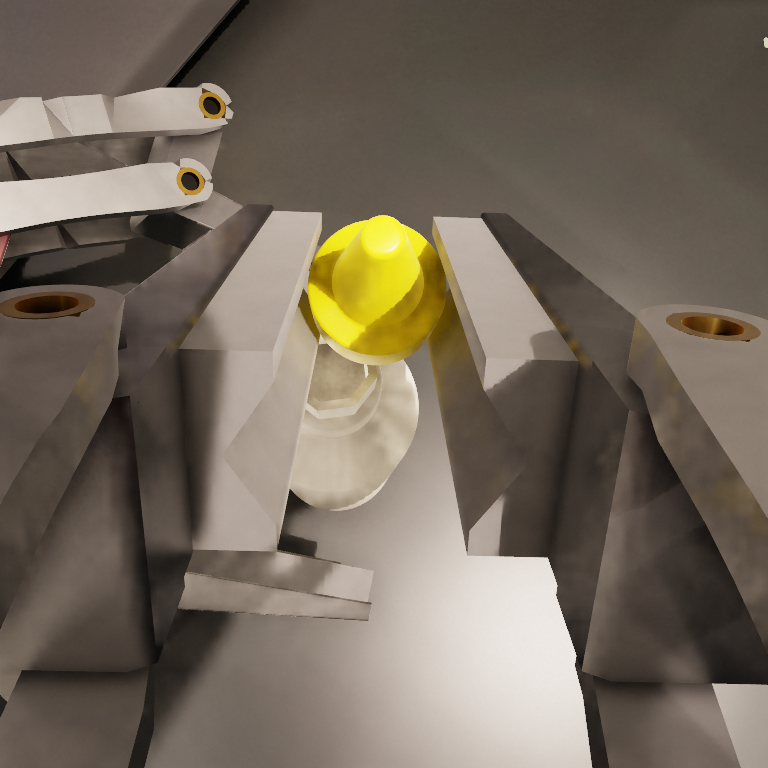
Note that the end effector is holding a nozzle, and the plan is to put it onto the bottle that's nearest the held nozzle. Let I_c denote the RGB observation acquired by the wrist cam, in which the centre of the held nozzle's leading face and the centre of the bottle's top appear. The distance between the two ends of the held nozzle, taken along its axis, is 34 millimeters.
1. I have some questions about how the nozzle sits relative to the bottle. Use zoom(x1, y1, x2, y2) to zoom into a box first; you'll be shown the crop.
zoom(160, 170, 550, 560)
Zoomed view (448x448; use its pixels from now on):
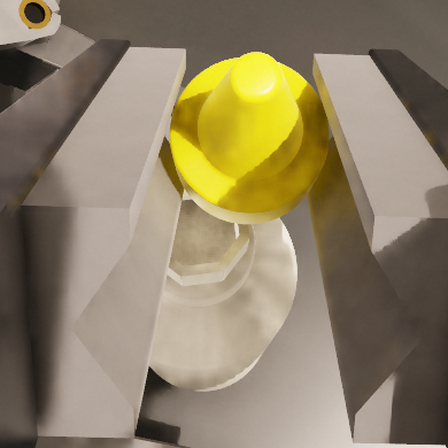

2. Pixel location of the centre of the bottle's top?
(195, 223)

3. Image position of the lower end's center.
(247, 153)

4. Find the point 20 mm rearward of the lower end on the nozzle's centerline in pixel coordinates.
(252, 113)

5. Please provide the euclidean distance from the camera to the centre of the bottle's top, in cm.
12.2 cm

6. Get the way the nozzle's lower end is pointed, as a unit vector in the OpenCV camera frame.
[-0.04, 0.12, 0.99]

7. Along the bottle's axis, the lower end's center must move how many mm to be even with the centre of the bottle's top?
Unclear when looking along the axis: about 0 to 10 mm. A look from the side would settle it.

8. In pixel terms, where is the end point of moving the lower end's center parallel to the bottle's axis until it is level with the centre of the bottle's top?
(246, 163)

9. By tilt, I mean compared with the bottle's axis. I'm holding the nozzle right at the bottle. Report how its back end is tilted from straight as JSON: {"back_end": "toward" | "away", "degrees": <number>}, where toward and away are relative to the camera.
{"back_end": "toward", "degrees": 5}

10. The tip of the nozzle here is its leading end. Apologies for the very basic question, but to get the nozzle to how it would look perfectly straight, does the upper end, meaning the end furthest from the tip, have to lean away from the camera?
Yes

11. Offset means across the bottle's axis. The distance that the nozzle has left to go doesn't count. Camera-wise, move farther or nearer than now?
Nearer

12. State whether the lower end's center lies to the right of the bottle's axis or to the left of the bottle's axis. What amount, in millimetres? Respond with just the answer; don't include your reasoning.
6.6 mm right

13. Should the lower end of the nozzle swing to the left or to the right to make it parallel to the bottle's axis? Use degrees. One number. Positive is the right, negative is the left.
-1
